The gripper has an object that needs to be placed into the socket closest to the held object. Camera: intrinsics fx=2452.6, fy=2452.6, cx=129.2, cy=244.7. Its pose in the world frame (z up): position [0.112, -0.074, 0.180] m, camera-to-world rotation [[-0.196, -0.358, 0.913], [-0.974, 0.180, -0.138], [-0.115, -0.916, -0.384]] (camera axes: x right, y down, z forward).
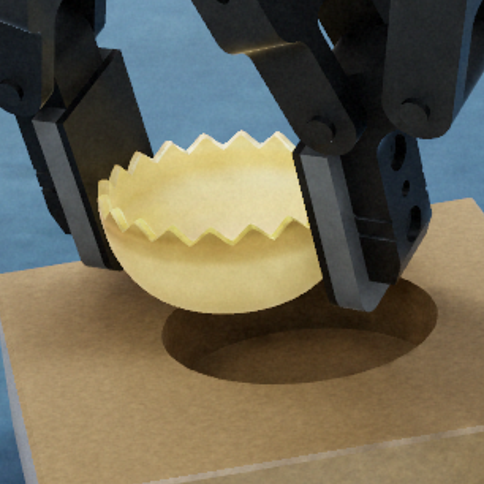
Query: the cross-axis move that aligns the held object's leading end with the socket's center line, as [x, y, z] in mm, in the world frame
[-14.1, -8.0, 0.0]

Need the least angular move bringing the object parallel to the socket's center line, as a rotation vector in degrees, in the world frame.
[-1, 1, 0]

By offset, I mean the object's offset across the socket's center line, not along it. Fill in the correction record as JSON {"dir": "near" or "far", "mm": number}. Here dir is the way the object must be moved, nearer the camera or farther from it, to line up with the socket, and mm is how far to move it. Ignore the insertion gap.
{"dir": "near", "mm": 12.1}

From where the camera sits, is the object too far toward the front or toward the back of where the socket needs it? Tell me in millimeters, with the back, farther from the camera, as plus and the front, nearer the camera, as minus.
+12.1 mm

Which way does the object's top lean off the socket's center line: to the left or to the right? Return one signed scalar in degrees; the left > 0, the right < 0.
-1

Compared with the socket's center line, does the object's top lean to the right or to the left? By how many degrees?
1 degree right

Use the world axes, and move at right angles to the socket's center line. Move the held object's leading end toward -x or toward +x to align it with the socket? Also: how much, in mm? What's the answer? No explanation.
14.1 mm -x

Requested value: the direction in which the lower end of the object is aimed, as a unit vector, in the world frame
[0.02, 0.02, -1.00]

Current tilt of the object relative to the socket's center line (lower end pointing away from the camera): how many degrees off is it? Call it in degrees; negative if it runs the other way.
1

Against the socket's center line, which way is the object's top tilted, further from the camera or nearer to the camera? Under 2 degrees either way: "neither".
neither

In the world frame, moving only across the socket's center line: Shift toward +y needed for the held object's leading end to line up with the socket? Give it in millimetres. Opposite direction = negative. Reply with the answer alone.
-8.0

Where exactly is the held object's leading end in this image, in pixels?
(235, 286)

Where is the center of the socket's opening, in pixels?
(298, 322)

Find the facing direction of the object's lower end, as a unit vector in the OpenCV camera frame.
[0.09, 0.91, 0.40]

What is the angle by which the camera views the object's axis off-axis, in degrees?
65

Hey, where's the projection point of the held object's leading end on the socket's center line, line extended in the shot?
(297, 307)

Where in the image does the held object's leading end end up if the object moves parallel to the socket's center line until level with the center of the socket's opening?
(236, 300)
